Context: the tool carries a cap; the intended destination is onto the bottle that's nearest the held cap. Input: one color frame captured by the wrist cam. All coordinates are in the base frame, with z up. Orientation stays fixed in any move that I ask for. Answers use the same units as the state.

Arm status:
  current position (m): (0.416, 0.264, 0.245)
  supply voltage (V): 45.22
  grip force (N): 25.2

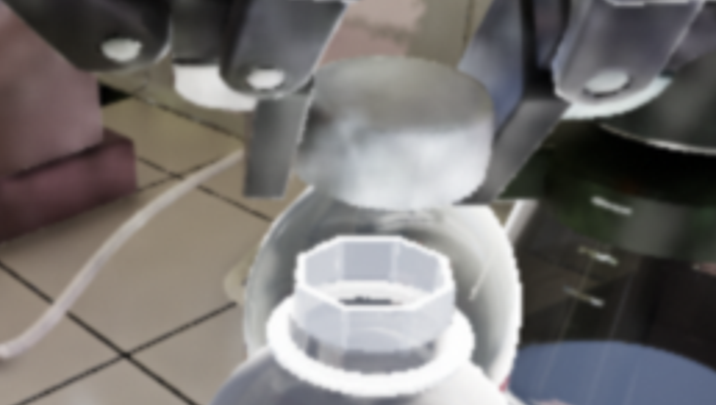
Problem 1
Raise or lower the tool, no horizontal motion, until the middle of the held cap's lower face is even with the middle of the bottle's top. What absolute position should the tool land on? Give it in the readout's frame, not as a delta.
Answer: (0.416, 0.264, 0.233)
